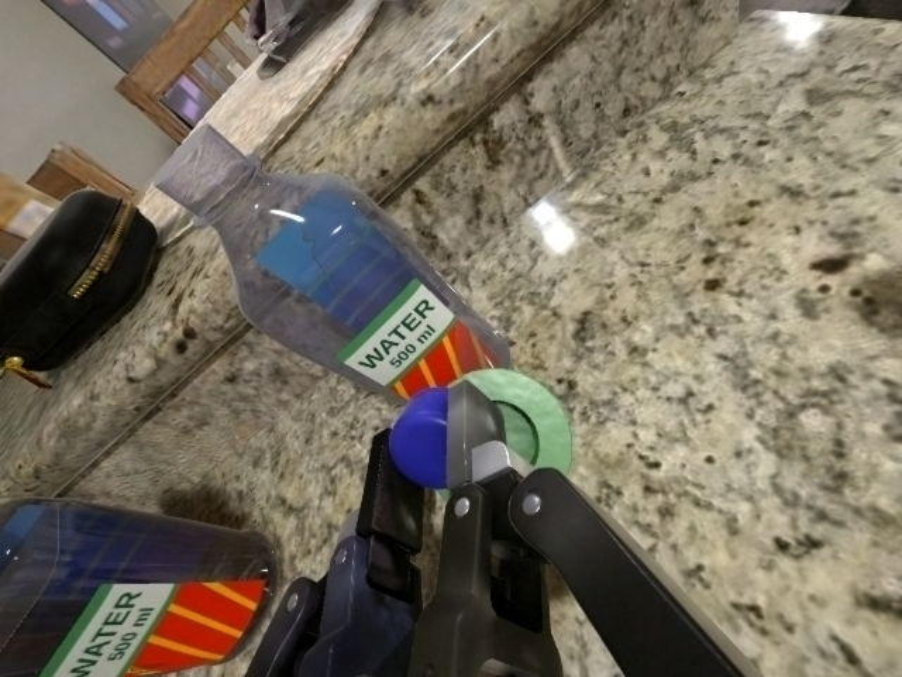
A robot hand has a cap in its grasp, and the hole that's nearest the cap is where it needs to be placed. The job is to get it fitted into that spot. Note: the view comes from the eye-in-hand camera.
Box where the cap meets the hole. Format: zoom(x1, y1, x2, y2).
zoom(270, 270, 560, 560)
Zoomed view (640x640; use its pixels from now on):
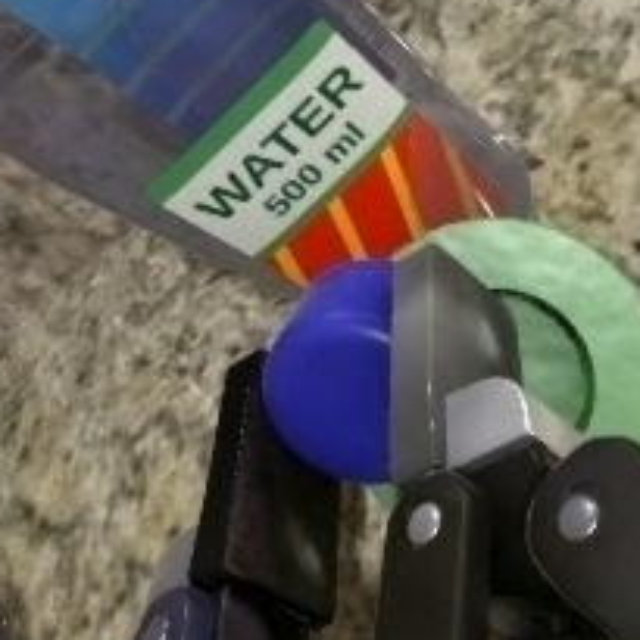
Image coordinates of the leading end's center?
[384, 341]
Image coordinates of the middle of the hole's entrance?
[498, 384]
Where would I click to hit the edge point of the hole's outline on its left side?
[402, 383]
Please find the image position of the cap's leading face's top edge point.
[372, 257]
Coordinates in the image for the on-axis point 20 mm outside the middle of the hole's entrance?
[500, 407]
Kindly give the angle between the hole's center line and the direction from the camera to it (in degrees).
10
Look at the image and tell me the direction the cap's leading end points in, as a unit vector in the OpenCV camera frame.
[0.23, -0.36, 0.91]
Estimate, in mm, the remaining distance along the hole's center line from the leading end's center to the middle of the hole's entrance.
Can't tell exactly when looking along the axis: roughly 6 to 23 mm. A side view would settle it.
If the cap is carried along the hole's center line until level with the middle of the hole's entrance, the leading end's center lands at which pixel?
[390, 334]
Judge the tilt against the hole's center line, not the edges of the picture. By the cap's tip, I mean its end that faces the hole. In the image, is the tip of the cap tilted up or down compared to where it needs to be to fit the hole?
up
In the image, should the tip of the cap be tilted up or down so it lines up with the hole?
down
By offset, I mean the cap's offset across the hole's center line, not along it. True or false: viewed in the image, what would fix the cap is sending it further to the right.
True
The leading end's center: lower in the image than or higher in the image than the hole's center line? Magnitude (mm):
8 mm higher
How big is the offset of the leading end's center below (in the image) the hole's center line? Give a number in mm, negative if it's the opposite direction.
-8
